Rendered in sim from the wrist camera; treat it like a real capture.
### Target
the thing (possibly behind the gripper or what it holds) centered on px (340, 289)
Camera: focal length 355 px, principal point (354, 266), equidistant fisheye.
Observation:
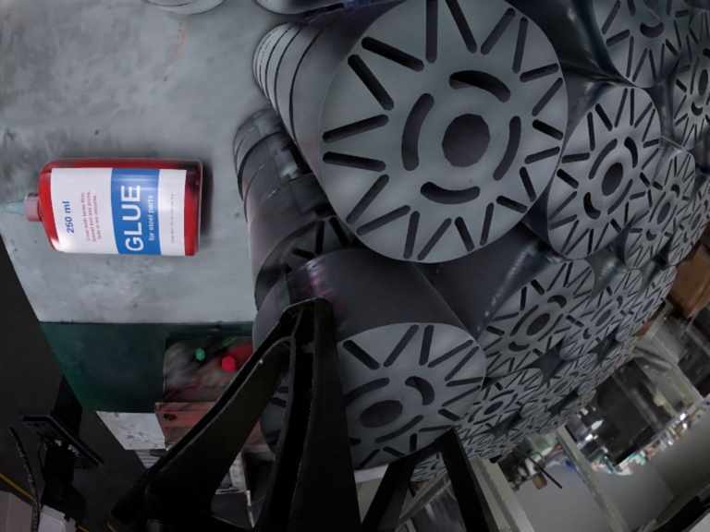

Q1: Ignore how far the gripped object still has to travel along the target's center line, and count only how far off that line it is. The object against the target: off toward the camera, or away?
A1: away
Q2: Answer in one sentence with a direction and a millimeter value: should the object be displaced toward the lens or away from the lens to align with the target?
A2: It should be displaced 2.3 mm toward the lens.
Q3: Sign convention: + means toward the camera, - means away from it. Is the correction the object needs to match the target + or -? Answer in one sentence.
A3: The correction is +.
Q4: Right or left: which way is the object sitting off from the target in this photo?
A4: left
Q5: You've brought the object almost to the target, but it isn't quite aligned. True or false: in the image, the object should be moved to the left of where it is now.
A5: False
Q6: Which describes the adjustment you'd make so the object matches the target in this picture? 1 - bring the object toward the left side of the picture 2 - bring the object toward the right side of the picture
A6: 2
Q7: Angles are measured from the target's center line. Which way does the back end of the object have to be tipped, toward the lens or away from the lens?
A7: Away from the lens
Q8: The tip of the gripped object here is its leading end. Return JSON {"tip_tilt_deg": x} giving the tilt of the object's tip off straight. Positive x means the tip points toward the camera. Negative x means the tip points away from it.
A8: {"tip_tilt_deg": -7}
